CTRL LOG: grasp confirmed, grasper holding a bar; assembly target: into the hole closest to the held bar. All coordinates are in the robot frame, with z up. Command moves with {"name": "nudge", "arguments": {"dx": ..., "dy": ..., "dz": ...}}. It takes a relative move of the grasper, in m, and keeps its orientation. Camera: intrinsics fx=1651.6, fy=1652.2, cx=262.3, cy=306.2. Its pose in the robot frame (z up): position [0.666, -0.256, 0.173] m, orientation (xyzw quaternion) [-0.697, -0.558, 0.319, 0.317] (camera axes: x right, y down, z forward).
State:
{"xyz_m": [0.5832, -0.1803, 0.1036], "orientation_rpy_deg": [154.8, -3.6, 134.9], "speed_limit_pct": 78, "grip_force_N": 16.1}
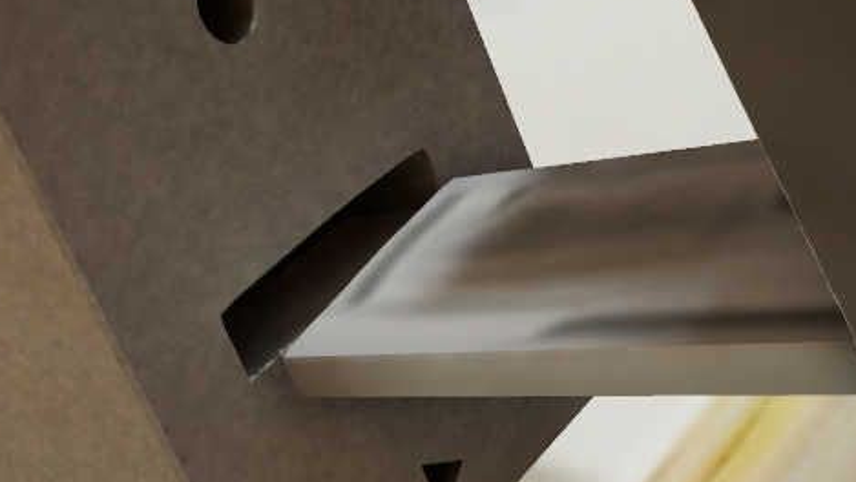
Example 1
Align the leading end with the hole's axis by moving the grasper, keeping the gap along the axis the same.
{"name": "nudge", "arguments": {"dx": -0.0008, "dy": -0.0013, "dz": 0.0032}}
